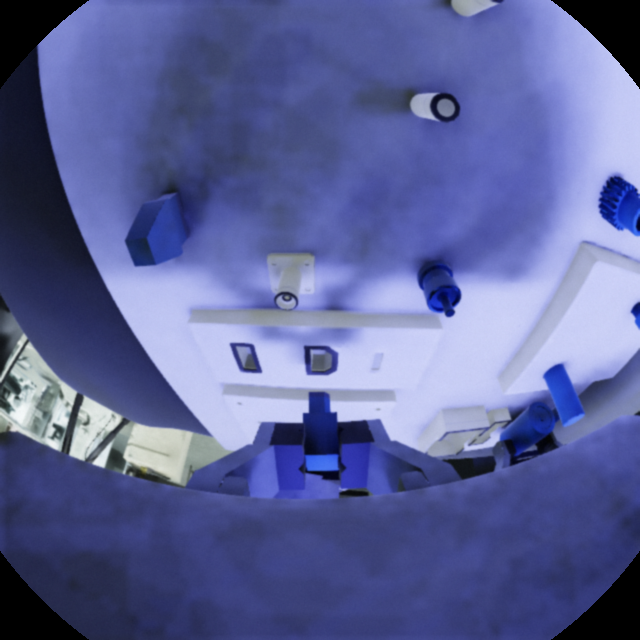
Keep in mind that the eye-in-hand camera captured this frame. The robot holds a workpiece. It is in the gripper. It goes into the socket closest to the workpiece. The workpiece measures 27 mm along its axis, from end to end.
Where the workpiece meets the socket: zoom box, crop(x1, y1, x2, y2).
crop(200, 310, 400, 510)
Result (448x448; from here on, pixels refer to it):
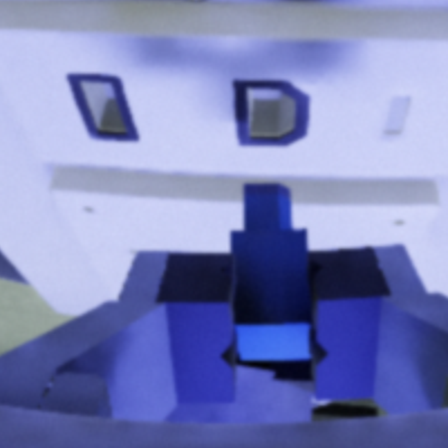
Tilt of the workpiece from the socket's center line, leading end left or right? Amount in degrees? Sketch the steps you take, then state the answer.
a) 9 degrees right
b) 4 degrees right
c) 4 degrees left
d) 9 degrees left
Leading end at (268, 206)
20 mm back along its center line: (272, 306)
If it were straight, that would be at (263, 307)
The difference has a component of 8.6 px right
At about 5.94 px/mm, that's 8.6 / 5.94 = 1.4 mm
Its rear end leans asin(1.4 / 20) = 4° that way, so its leading end points left
=> c
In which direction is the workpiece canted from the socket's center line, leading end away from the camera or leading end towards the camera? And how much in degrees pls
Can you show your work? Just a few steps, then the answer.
Leading end at (268, 206)
20 mm back along its center line: (272, 306)
If it were straight, that would be at (263, 307)
The difference has a component of 1.2 px towards the camera
At about 1.79 px/mm, that's 1.2 / 1.79 = 0.7 mm
Its rear end leans asin(0.7 / 20) = 2° that way, so its leading end points away from the camera
=> 2 degrees away
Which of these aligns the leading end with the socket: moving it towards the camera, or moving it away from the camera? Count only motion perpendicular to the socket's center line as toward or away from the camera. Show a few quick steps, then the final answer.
Leading end at (268, 206), socket at (271, 116)
Gap along the axis ≈ 24.2 mm
Pushed straight in, it lands at (273, 103)
Its miss has a component of 12.9 px towards the camera
Scale that way ≈ 2.82 px/mm
Offset = 12.9 / 2.82 = 4.6 mm
=> Away
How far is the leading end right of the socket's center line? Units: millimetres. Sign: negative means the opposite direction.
0.2
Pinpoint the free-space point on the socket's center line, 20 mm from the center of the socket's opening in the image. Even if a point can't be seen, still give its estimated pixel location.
(267, 197)
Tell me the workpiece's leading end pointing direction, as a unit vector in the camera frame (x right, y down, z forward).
[-0.03, -0.68, 0.73]
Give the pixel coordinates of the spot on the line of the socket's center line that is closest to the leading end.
(266, 217)
